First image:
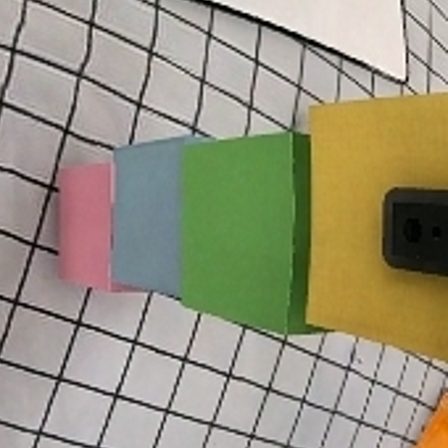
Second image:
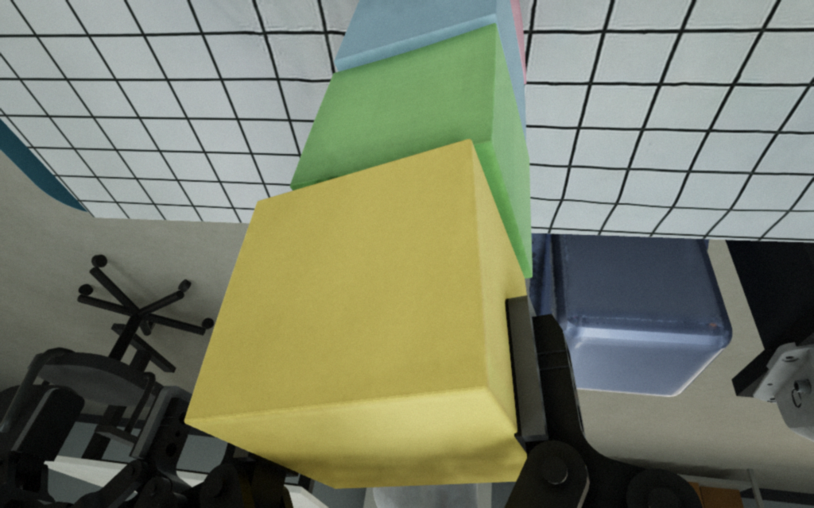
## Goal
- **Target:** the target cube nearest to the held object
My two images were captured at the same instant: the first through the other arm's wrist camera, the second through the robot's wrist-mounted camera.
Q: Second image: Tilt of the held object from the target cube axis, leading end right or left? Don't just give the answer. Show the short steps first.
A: Leading end at (401, 242)
50 mm back along its center line: (393, 377)
If it were straight, that would be at (378, 377)
The difference has a component of 14.7 px right
At about 3.49 px/mm, that's 14.7 / 3.49 = 4.2 mm
Its tail end leans asin(4.2 / 50) = 5° that way, so its leading end points left
Answer: left

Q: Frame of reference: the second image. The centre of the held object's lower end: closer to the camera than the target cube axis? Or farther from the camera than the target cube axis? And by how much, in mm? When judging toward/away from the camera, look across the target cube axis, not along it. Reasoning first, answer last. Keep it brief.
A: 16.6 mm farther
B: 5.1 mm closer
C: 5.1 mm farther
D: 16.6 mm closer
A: The second image: leading end at (401, 242), target cube at (418, 236)
The first image: leading end at (364, 217), target cube at (353, 236)
Let g be the gap along the axis, d the offset away from the second image's camera, and s the offset to the right in the second image
s ≈ -5.5 mm
In the second image it looks 2.7 mm out along the axis: 0.78 g + 0.63 d + 0.01 s = 2.7
In the first image it looks 4.3 mm out along the axis: 0.78 g - 0.28 d + 0.57 s = 4.3
Solving: g = 7.7 mm, d = -5.1 mm
Answer: B

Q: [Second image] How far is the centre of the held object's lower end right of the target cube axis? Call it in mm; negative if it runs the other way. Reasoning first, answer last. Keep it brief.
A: Leading end at (401, 242), target cube at (418, 236)
Gap along the axis ≈ 7.8 mm
Pushed straight on, it lands at (404, 225)
Its miss has a component of 15.2 px left
Scale that way ≈ 2.74 px/mm
Offset = 15.2 / 2.74 = 5.5 mm
Answer: -5.5
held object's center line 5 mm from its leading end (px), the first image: (374, 218)
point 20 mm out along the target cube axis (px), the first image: (391, 240)
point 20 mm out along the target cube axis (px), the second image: (411, 281)
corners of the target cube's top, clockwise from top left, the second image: (284, 187), (492, 142), (534, 279), (371, 296)
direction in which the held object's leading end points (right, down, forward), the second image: [0.04, -0.79, 0.61]
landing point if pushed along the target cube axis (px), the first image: (349, 216)

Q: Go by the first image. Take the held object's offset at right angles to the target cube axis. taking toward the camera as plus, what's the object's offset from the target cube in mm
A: +2.6 mm

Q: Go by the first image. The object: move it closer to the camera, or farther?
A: Farther
